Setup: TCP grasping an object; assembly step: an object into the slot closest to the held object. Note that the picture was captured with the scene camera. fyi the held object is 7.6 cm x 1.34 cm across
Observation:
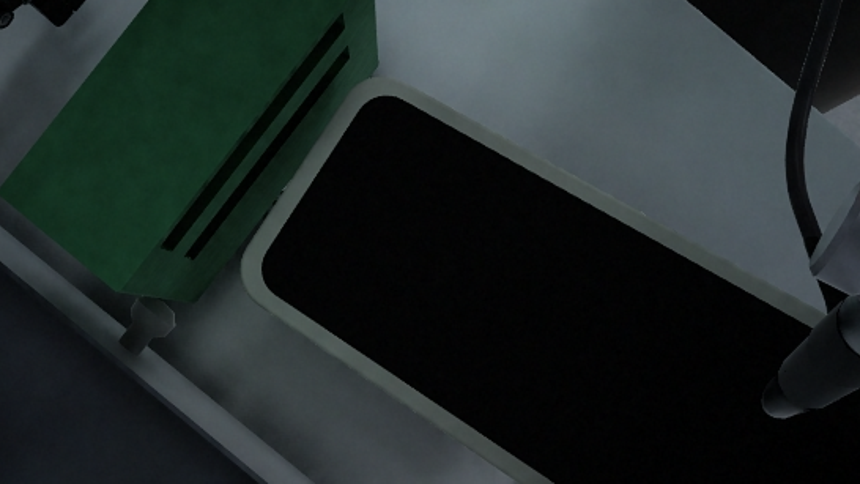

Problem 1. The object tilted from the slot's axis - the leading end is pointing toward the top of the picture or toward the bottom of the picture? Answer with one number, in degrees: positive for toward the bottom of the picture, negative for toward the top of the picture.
5

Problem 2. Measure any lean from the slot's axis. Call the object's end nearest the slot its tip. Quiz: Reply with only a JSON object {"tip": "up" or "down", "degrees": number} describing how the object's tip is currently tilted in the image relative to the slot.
{"tip": "down", "degrees": 5}
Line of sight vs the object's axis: 73°
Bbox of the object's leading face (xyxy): [235, 78, 362, 269]
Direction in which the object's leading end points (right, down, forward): [-0.80, -0.49, 0.35]
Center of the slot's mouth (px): (269, 154)
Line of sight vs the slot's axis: 78°

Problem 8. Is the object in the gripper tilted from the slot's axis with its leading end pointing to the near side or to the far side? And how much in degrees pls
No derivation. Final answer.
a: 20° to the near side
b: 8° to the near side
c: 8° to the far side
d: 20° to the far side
c

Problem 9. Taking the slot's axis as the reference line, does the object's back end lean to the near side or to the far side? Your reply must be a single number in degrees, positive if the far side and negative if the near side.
-8
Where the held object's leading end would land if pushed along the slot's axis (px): (270, 152)

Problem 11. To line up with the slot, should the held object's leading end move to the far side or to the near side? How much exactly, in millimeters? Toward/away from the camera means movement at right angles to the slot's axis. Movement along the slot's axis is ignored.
Unclear from this view: probably between 8 mm to the near side and 2 mm to the far side. A closer look or another angle would help.
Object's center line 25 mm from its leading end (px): (372, 219)
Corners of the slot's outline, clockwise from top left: (347, 44), (349, 58), (193, 260), (183, 256)
